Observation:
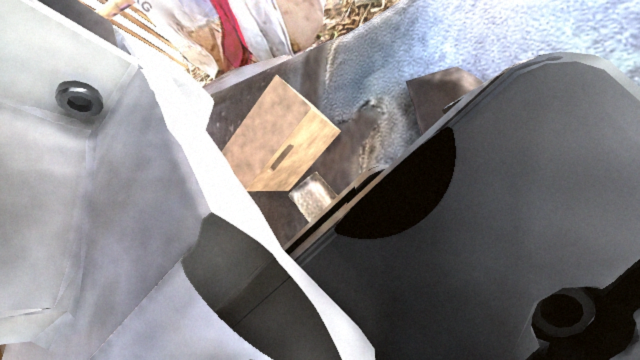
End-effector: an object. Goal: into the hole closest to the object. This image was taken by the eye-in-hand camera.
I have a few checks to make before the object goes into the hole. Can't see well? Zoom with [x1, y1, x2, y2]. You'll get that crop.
[230, 120, 340, 230]
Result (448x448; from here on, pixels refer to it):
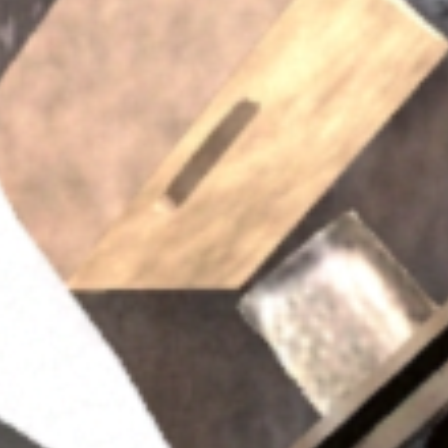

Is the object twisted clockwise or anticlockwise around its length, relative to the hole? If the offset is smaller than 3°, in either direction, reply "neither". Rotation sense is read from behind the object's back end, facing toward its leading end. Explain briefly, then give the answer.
Across its leading end, its midline runs from [239, 308] to [352, 213]
Matched to the hole, that would run from [249, 310] to [344, 207]
So it's rolled about 20° clockwise
Answer: clockwise

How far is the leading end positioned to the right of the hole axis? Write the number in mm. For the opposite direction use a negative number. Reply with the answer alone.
0.0

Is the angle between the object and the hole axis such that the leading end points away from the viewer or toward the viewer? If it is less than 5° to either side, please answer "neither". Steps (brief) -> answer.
If it were straight, the object would be seen about 69° from end-on
It's seen about 69° from end-on
Its back end leans 69 - 69 = 0°
Answer: neither

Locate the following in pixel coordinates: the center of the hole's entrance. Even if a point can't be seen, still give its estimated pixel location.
[205, 157]

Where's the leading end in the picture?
[296, 260]

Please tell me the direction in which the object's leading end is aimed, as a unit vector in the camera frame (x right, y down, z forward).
[-0.62, -0.71, 0.32]

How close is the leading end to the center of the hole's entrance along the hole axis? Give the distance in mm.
21.5 mm

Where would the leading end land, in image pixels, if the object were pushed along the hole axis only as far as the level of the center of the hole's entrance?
[211, 163]
